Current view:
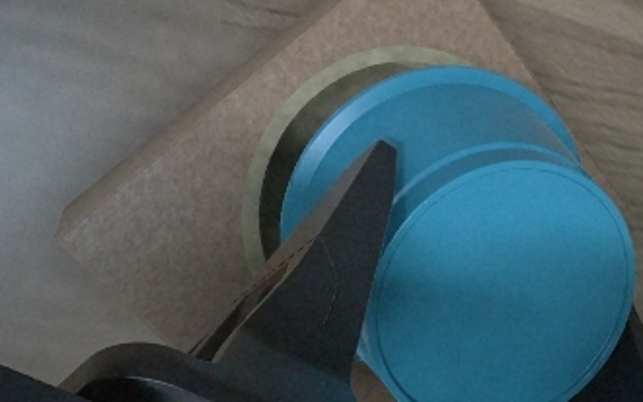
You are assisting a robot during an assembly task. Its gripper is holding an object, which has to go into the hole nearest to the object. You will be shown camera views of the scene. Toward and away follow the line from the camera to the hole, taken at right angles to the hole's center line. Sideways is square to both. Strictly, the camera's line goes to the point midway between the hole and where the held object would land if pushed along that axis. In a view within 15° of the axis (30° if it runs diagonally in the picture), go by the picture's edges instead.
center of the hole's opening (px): (405,205)
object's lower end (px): (440,220)
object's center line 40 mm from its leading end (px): (505,294)
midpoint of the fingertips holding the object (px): (490,231)
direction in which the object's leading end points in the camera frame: [-0.33, -0.19, 0.92]
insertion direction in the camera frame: [-0.42, -0.03, 0.91]
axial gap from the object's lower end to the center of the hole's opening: 26.3 mm
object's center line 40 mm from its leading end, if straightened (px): (523,259)
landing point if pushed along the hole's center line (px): (402,202)

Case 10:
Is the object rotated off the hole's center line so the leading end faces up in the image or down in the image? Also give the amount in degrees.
up, 10.8 deg

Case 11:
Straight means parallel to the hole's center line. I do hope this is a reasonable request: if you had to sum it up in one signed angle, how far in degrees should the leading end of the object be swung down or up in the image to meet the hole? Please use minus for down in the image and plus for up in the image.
-10.8°

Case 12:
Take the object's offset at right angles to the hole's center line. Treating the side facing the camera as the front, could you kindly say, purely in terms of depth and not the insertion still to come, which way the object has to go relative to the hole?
Toward the back
